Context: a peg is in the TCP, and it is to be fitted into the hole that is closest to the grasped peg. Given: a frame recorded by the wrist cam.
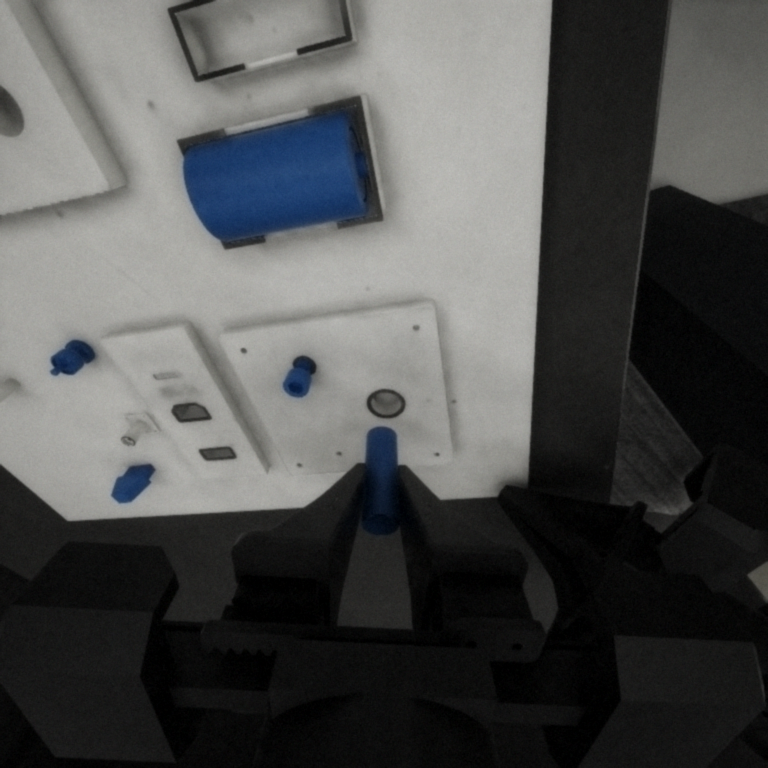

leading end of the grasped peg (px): (381,436)
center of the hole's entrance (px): (386,404)
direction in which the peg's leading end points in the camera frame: [0.02, -0.63, 0.78]
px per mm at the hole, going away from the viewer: 1.3
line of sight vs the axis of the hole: 41 degrees
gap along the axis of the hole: 22 mm
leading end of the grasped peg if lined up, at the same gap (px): (383,432)
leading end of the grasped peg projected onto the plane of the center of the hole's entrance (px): (384,408)
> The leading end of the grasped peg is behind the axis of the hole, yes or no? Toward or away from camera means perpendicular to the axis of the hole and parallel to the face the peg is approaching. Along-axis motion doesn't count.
yes
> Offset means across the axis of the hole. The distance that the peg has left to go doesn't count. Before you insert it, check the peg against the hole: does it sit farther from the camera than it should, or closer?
Farther
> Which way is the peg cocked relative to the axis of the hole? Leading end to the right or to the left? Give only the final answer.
left
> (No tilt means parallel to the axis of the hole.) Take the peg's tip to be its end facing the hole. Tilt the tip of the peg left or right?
Right
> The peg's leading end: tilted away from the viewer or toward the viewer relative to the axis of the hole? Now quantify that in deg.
1 degree toward
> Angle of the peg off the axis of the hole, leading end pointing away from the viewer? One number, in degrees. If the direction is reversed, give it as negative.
-1
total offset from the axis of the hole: 3 mm
